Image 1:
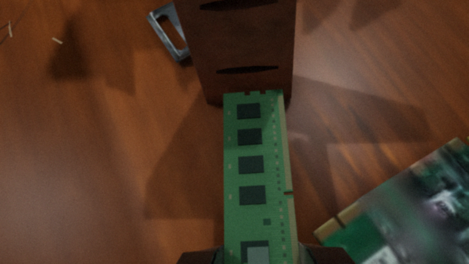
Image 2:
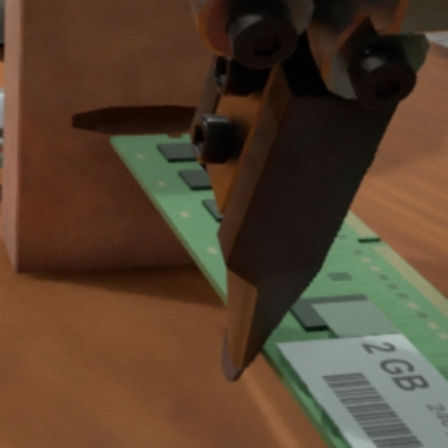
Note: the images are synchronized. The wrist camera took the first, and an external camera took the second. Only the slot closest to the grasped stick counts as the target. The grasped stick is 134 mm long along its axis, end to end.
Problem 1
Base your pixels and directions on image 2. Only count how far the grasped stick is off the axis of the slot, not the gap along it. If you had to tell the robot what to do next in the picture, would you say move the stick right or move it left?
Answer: I'd say move it left.
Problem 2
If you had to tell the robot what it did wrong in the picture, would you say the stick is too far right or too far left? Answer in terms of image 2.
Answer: I'd say it's too far right.
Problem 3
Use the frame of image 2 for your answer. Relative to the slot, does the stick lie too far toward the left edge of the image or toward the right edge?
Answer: It lies too far toward the right edge.
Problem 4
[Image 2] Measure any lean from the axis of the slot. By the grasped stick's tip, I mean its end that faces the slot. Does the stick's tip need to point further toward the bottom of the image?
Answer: No
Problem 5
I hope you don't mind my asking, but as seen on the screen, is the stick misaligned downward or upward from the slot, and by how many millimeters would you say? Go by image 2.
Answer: Upward, 1.8 mm
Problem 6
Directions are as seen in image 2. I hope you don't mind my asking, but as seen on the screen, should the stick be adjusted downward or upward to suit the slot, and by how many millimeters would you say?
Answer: Downward, 1.8 mm
